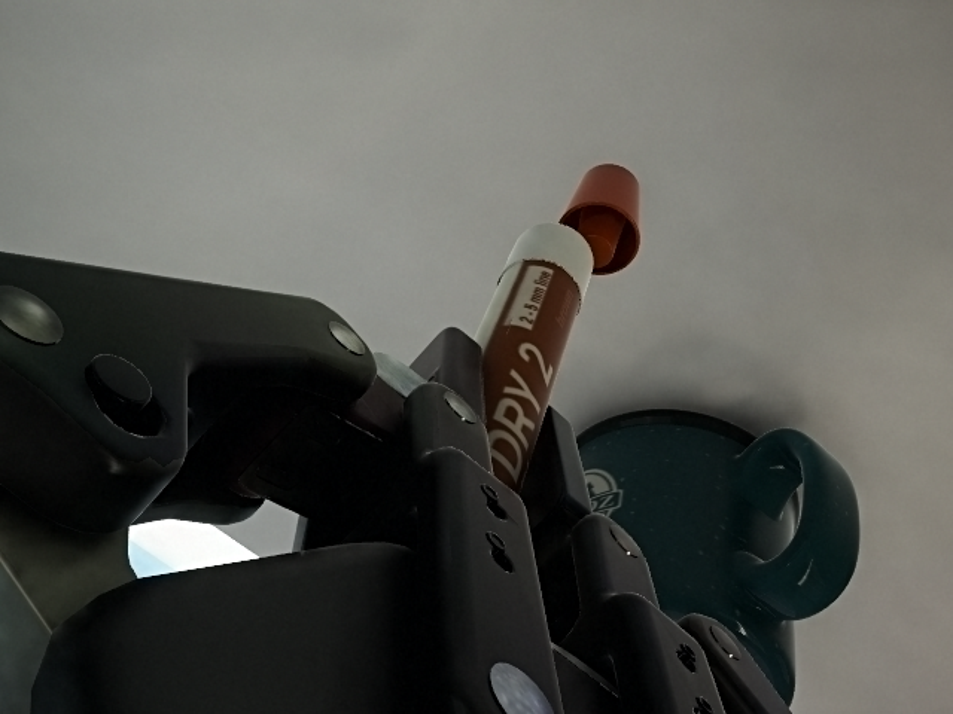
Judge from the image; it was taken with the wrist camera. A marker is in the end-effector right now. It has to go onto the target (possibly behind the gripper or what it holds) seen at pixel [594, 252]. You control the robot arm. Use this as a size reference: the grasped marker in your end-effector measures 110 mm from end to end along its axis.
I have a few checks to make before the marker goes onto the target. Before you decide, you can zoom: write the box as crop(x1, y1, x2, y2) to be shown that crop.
crop(470, 200, 660, 390)
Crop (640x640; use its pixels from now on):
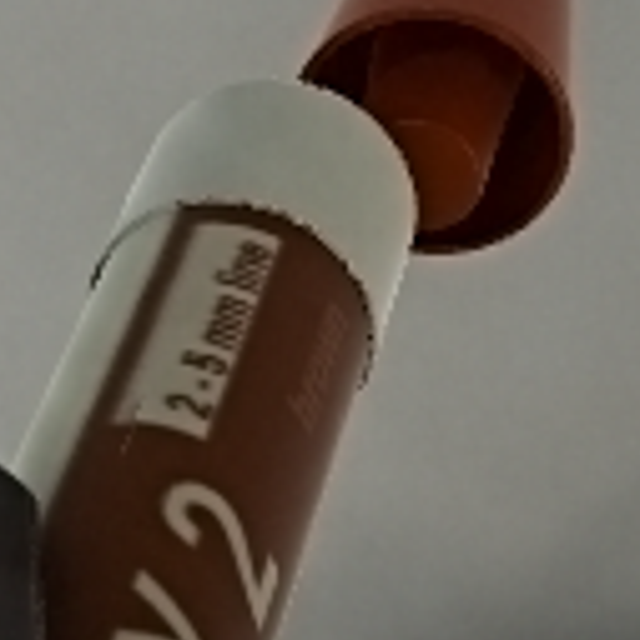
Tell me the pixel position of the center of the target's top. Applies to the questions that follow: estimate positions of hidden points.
(418, 178)
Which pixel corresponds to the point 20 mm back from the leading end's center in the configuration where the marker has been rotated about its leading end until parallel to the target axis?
(228, 369)
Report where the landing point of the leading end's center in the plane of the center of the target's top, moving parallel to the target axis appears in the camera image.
(291, 163)
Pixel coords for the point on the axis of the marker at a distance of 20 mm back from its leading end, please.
(221, 355)
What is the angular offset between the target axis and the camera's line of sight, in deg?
32
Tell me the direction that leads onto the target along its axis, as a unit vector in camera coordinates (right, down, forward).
[0.22, -0.60, 0.77]
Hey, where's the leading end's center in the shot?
(281, 195)
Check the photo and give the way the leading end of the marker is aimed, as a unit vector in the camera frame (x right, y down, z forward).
[0.24, -0.56, 0.79]
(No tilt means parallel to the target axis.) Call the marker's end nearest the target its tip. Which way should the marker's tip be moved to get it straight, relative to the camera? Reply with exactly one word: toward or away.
toward
